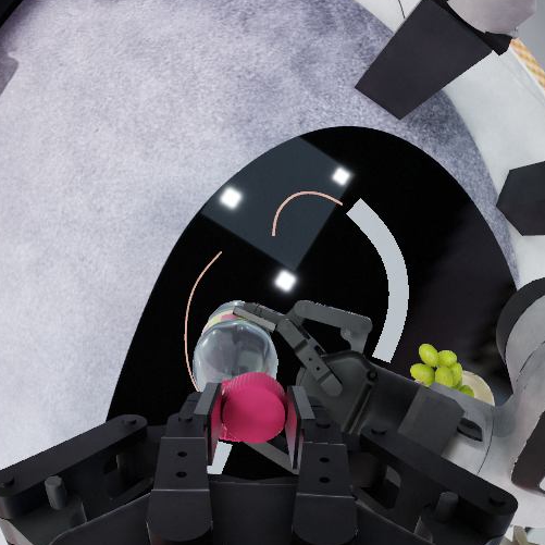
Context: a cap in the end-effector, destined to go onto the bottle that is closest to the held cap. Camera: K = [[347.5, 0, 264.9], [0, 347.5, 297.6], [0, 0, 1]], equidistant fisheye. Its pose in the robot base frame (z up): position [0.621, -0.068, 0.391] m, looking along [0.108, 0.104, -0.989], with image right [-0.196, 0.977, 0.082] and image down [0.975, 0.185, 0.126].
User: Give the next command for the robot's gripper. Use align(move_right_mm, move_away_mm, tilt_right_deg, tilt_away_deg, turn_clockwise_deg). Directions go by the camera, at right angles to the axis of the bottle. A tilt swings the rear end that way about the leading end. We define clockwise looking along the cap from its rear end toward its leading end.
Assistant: align(-10.4, 11.9, 4, 1, 0)
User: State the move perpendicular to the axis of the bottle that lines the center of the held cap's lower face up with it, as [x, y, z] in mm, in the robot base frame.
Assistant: [13.9, -7.4, 0.0]
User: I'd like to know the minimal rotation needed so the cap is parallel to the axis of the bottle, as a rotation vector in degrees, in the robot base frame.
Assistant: [-4, 0, 0]
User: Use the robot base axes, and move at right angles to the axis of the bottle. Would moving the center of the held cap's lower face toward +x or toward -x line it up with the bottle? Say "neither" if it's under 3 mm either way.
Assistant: +x
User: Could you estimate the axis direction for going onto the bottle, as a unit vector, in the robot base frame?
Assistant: [0.00, 0.00, -1.00]
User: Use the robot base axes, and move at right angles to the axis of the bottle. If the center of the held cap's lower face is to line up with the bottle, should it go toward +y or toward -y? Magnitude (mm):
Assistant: 7.4 mm -y
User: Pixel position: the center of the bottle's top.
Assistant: (233,421)
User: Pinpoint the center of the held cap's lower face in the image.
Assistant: (254,401)
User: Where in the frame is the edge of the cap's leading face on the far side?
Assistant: (255,430)
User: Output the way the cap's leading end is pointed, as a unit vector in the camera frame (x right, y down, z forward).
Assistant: [-0.01, -0.11, 0.99]
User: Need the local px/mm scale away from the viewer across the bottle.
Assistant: 1.8
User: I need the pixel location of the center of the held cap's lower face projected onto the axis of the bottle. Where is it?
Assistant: (233,424)
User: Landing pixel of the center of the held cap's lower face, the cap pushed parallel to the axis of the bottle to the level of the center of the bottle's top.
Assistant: (253,398)
